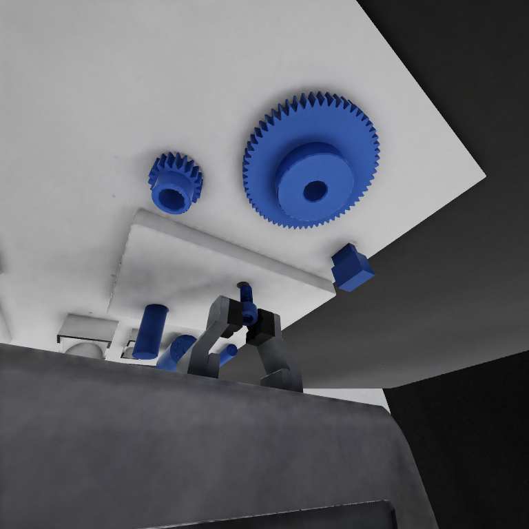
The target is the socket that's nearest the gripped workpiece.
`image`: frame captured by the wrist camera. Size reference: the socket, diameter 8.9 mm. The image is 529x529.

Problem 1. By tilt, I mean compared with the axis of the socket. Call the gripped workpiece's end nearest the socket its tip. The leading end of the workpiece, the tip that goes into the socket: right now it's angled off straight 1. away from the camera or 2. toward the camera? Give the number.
1
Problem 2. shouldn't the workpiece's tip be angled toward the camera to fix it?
yes
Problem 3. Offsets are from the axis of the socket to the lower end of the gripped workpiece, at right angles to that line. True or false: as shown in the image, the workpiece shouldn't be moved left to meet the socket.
False
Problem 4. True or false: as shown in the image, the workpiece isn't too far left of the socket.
True
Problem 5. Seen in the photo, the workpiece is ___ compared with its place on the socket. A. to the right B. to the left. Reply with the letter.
A
